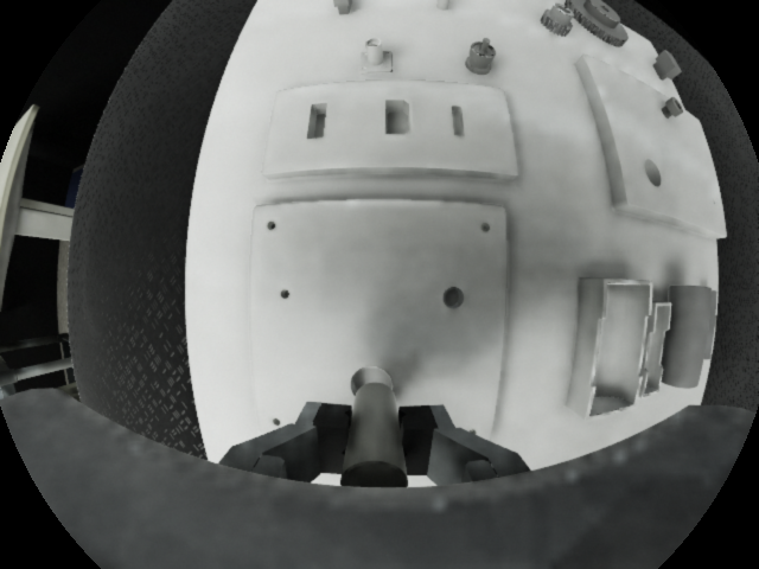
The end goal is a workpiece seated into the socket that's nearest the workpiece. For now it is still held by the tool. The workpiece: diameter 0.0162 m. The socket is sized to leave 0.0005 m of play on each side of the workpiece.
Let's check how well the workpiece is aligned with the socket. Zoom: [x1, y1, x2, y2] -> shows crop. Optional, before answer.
[270, 340, 470, 540]
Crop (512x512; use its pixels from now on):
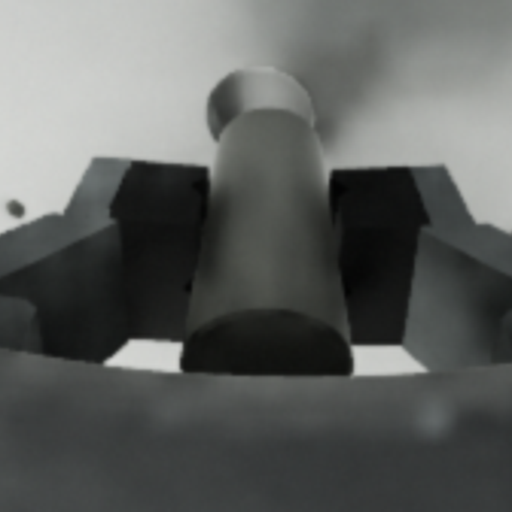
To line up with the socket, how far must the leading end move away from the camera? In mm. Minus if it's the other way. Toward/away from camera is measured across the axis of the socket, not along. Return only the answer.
-3.0
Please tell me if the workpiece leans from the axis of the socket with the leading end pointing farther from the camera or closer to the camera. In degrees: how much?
1 degree closer
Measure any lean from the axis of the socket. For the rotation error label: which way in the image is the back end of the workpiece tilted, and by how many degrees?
Right, 5°
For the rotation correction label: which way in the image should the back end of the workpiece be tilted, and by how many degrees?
Left, 5°
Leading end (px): x=269, y=153
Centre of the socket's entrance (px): x=259, y=117
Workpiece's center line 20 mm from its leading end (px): x=268, y=220
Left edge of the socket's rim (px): x=207, y=104
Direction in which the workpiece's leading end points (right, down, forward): [-0.01, -0.04, 1.00]
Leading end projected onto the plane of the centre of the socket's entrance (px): x=272, y=136
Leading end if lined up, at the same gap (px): x=255, y=132
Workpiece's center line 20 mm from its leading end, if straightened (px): x=256, y=215
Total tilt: 5 degrees
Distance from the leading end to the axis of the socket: 4.1 mm
